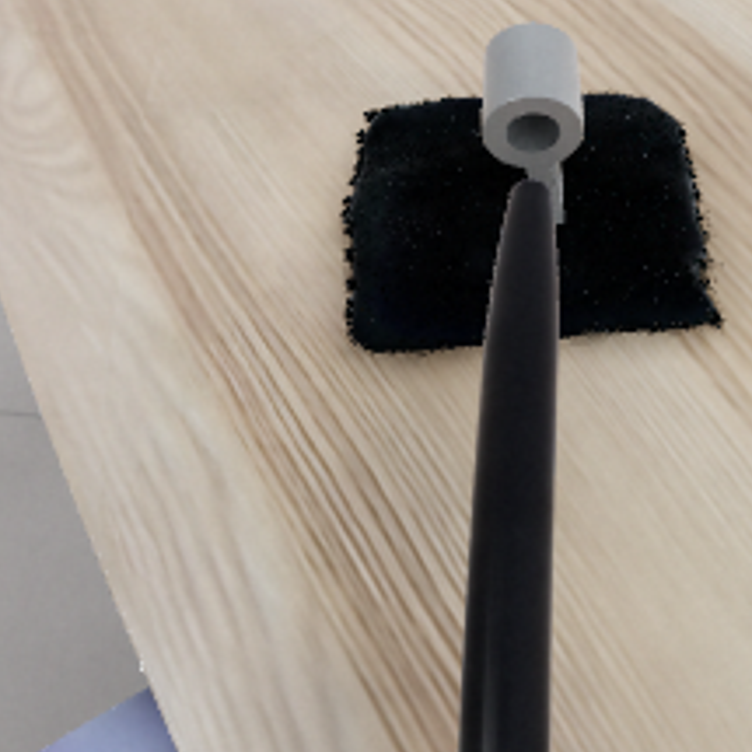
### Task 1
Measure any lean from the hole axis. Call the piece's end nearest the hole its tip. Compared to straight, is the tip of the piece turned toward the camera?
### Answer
No
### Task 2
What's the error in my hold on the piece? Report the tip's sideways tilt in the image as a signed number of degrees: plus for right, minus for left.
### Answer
3°
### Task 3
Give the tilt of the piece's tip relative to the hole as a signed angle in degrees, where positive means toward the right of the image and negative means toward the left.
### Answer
+3°
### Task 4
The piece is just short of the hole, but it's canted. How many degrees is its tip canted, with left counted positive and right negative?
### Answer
-3°
